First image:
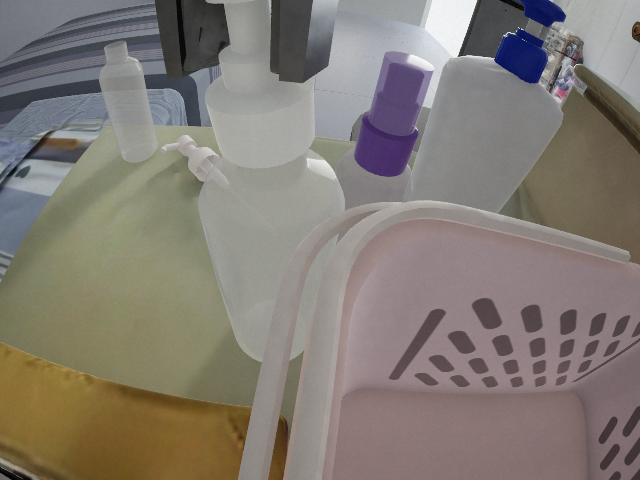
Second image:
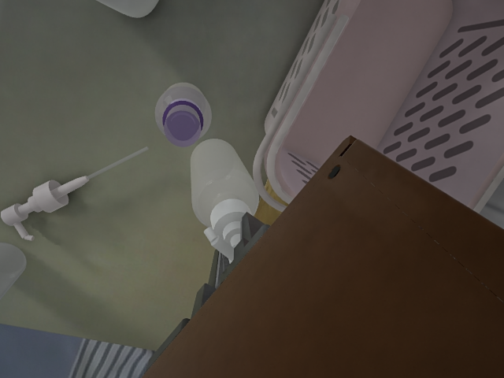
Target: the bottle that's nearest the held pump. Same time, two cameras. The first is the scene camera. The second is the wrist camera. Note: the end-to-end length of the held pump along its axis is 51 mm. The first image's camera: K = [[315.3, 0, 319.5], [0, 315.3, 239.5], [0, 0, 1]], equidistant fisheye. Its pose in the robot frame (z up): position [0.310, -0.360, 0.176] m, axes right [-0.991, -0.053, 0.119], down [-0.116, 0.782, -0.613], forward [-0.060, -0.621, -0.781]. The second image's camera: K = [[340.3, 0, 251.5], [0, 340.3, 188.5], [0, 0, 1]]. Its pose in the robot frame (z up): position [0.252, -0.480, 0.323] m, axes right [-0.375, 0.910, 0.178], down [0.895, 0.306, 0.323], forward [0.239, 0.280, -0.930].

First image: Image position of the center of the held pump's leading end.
(266, 136)

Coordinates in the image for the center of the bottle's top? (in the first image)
(272, 163)

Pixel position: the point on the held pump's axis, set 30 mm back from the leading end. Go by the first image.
(253, 24)

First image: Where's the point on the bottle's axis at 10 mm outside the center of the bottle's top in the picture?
(272, 133)

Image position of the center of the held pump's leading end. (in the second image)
(230, 216)

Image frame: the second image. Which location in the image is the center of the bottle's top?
(228, 207)

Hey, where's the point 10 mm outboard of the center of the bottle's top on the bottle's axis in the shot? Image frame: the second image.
(230, 213)

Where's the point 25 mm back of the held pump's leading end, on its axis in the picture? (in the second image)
(237, 239)

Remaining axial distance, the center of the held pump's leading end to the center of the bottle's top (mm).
10 mm

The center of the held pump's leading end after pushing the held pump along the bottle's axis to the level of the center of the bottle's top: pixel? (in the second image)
(228, 210)

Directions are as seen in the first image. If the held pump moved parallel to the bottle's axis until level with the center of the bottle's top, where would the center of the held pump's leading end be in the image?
(266, 165)

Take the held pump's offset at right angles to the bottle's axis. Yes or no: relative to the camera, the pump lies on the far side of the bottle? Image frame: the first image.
No

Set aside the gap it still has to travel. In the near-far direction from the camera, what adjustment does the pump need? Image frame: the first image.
Move it farther from the camera.

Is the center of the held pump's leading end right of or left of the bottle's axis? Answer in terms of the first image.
left

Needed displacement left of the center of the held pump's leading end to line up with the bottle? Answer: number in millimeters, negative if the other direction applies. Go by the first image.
-2

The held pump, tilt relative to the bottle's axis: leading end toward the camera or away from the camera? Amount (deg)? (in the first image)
away, 3°

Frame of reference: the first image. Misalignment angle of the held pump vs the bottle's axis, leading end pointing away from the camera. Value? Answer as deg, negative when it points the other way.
3
